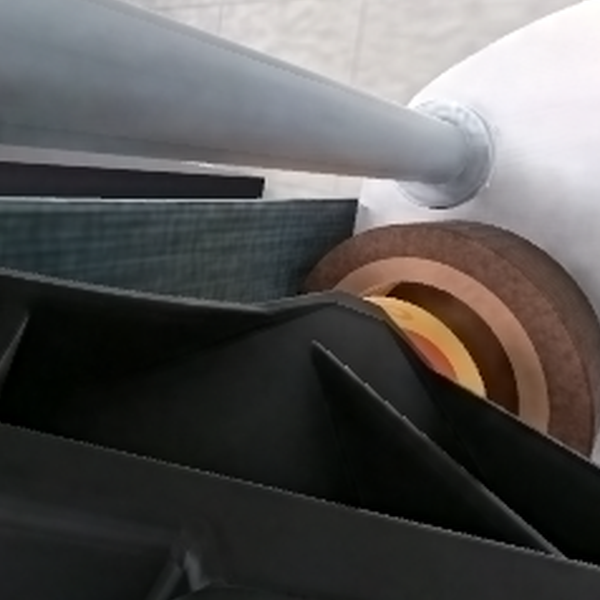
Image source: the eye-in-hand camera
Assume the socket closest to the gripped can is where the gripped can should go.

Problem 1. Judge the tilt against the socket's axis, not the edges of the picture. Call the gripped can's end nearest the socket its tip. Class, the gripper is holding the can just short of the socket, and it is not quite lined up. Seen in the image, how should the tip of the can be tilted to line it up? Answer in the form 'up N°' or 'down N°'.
up 4°

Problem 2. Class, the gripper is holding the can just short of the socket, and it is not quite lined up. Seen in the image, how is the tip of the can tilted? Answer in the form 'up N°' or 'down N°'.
down 4°

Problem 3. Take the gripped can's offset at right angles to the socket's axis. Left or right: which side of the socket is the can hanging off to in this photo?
right

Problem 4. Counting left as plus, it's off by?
-2.5 mm

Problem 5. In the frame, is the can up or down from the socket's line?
It's up from the line in the frame.

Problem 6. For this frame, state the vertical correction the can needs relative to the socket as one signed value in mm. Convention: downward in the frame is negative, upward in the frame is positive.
-2.0 mm
